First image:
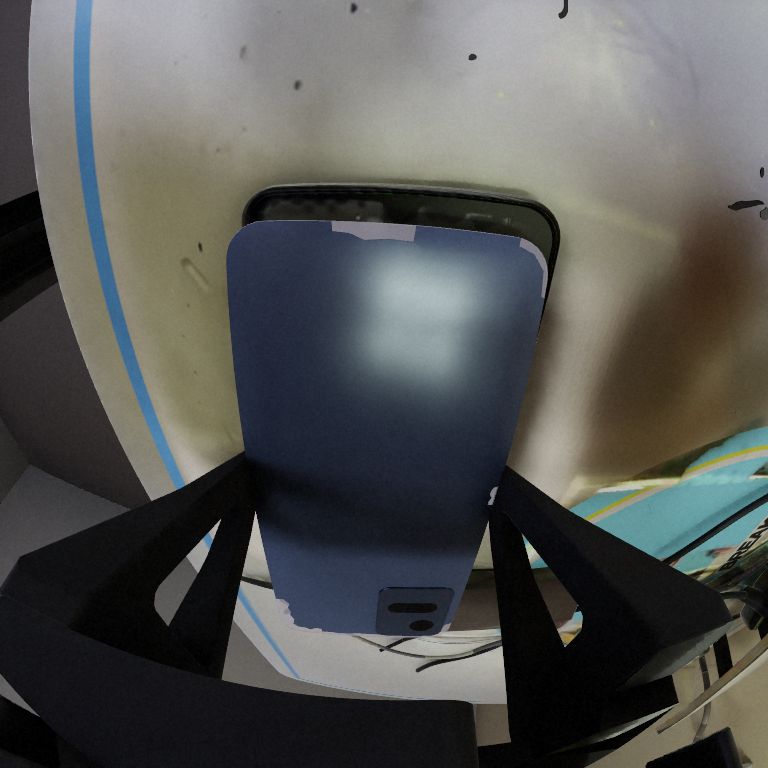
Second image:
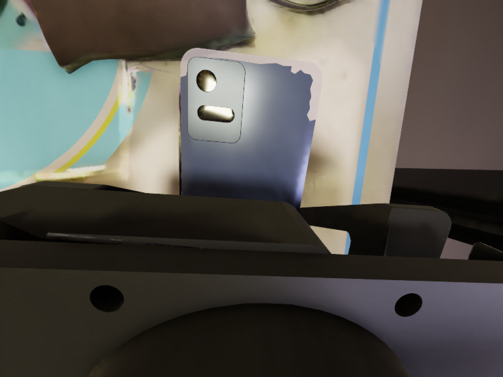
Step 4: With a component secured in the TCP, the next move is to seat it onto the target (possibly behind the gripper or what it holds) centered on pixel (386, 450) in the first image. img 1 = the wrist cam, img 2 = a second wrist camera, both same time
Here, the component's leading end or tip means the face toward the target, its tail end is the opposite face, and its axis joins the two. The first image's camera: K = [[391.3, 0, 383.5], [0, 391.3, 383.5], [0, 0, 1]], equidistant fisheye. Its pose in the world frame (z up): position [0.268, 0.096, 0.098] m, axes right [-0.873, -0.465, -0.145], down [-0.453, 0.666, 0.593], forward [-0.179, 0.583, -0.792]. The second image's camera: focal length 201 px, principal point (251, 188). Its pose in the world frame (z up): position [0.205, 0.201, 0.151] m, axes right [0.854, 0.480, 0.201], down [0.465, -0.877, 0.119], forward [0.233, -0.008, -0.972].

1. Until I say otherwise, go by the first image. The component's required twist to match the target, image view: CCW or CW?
CCW
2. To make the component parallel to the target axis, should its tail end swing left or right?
Left
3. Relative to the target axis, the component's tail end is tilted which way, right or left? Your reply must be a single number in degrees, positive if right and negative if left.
7
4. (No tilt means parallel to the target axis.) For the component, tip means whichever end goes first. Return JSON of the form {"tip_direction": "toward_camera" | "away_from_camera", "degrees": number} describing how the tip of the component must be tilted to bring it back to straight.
{"tip_direction": "toward_camera", "degrees": 12}
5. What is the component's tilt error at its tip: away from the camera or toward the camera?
The tip is off by 12° away from the camera.
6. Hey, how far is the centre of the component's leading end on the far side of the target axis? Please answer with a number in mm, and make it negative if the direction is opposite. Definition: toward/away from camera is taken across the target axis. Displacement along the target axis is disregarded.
0.5
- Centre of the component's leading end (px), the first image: (372, 508)
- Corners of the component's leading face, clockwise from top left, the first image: (226, 221), (551, 242), (447, 631), (283, 623)
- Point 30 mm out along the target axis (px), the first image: (371, 525)
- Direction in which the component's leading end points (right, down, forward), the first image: [0.00, -0.44, 0.90]
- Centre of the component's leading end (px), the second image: (241, 207)
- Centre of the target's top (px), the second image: (235, 201)
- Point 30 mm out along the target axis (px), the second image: (242, 210)
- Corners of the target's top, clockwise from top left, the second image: (177, 72), (293, 87), (281, 302), (178, 313)
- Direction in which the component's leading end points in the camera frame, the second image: [-0.05, -0.30, 0.95]
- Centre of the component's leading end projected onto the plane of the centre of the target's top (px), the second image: (236, 200)
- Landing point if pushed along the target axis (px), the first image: (384, 451)
